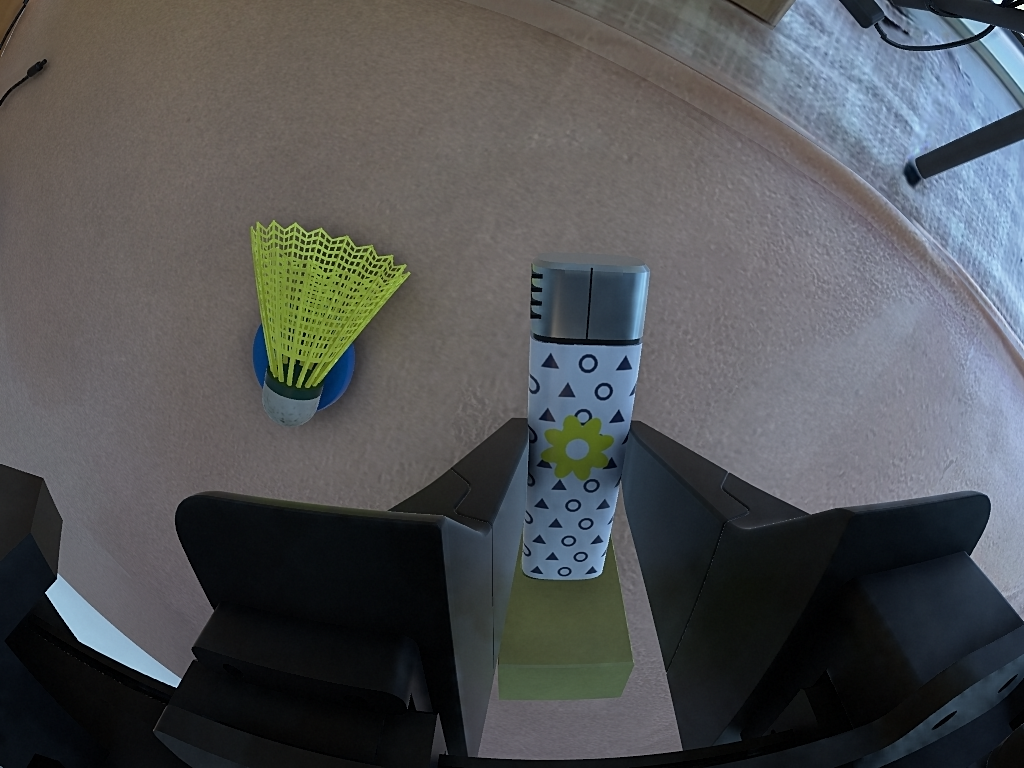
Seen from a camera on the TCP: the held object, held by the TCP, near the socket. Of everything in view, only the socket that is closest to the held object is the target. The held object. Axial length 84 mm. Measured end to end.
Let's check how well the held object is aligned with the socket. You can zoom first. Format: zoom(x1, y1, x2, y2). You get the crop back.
zoom(300, 220, 830, 750)
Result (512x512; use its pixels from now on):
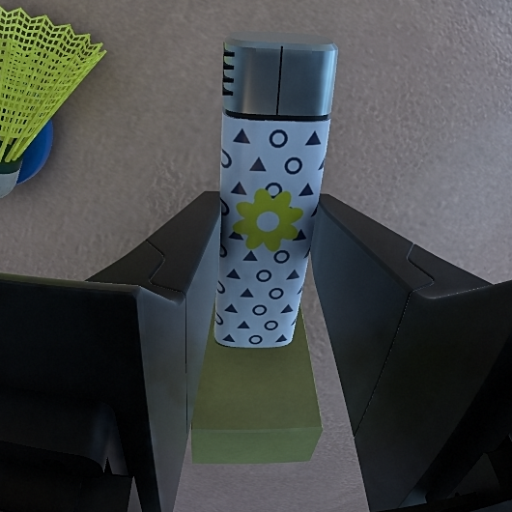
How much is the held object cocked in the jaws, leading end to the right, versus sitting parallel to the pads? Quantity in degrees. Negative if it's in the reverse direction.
0
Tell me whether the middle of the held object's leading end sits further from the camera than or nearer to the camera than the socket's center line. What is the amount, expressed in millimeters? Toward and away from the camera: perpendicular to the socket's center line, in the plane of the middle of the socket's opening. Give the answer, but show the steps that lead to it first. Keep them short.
Leading end at [253, 333], socket at [248, 333]
Gap along the axis ≈ 17.5 mm
Pushed straight in, it lands at [249, 368]
Its miss has a component of 35.5 px nearer to the camera
Scale that way ≈ 2.3 px/mm
Offset = 35.5 / 2.3 = 15.4 mm
Answer: 15.4 mm nearer
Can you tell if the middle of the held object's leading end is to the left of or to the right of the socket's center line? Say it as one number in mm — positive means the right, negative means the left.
+1.6
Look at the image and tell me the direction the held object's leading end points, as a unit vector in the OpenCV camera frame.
[-0.01, 0.89, 0.46]
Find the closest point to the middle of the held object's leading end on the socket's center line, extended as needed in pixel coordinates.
[251, 297]
